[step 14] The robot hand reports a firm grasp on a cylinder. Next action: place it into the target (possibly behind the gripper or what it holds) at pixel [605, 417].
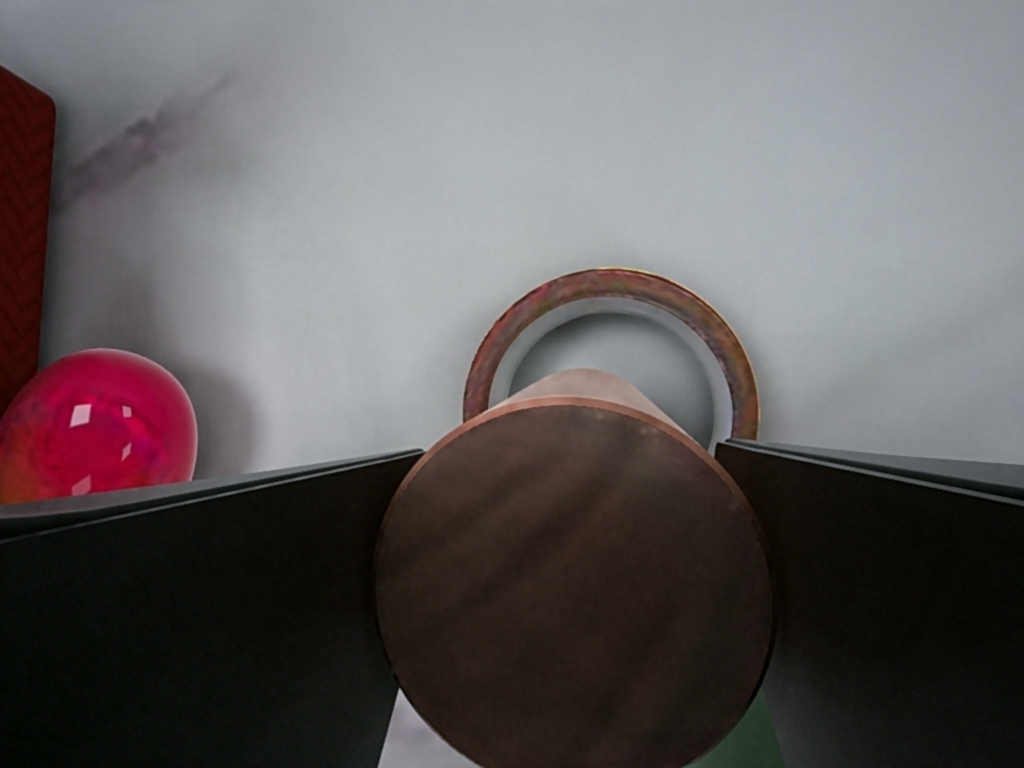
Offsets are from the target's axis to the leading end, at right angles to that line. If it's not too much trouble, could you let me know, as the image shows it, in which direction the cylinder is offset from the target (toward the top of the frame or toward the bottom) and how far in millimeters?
Toward the bottom of the frame, 7.0 mm

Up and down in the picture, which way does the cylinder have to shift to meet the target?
Up

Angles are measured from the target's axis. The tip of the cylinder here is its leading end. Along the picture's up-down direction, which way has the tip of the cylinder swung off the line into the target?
Upward

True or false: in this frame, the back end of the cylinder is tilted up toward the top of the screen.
False

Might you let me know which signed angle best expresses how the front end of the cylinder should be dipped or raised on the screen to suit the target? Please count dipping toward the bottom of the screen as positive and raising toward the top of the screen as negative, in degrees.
+4°

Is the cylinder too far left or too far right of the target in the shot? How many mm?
Left, 6.1 mm

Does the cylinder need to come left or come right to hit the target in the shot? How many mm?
Right, 6.1 mm
